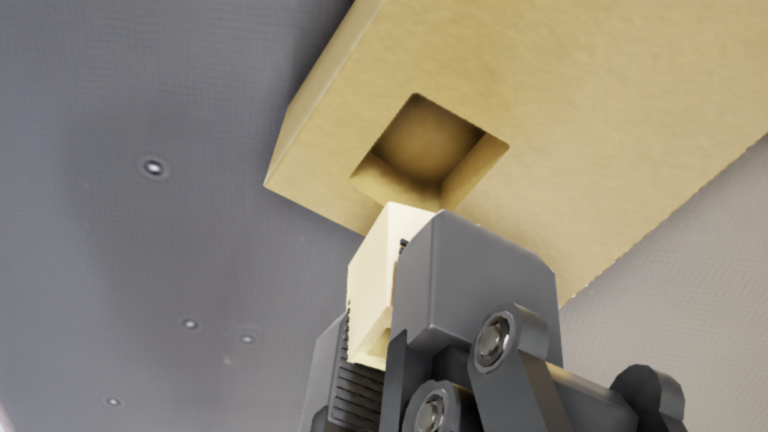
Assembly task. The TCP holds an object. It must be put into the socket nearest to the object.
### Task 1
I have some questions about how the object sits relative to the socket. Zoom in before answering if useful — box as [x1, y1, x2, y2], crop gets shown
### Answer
[170, 0, 570, 400]
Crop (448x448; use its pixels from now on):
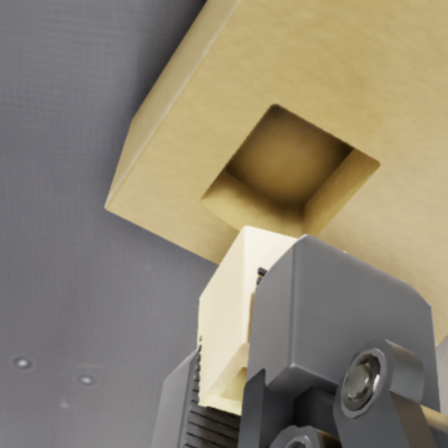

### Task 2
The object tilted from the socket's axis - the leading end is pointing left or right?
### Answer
left

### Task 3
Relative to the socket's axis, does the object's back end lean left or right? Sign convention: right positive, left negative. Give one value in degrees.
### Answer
+5

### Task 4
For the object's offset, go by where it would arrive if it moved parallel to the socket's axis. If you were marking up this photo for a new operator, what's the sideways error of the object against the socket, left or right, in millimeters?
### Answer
Left, 0.8 mm

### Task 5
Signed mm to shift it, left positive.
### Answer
-0.8 mm

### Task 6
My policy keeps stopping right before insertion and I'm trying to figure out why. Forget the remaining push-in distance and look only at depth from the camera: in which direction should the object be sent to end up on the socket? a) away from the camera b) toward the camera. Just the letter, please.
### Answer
b

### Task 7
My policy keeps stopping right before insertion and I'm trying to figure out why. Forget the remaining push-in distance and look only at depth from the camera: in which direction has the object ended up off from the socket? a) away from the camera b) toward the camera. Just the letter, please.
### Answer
a

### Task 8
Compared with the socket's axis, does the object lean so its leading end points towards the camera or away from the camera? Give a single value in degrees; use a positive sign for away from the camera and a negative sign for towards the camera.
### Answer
-9

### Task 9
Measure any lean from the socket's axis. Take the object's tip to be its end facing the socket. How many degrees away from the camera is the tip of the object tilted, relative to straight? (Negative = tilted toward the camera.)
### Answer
-9°

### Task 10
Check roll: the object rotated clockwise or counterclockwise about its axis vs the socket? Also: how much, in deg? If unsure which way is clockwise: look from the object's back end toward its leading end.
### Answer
9° counterclockwise
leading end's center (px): (270, 278)
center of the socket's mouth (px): (284, 187)
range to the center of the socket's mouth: 11.1 cm
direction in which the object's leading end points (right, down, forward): [0.01, -0.77, 0.63]
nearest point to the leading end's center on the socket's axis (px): (281, 224)
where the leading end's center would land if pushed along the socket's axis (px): (273, 239)
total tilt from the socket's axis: 10°
